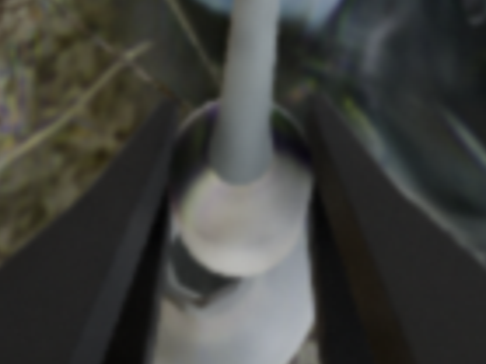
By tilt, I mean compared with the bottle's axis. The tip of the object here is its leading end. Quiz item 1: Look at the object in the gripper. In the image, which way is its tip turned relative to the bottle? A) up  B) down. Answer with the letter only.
B
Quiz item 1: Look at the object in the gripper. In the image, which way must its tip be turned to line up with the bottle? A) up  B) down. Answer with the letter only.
A
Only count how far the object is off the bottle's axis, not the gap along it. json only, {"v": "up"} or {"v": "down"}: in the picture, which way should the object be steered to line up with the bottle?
{"v": "down"}
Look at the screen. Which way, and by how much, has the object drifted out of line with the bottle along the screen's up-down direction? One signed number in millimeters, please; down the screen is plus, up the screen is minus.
-7.3 mm
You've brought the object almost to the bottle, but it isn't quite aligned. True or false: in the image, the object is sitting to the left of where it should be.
False
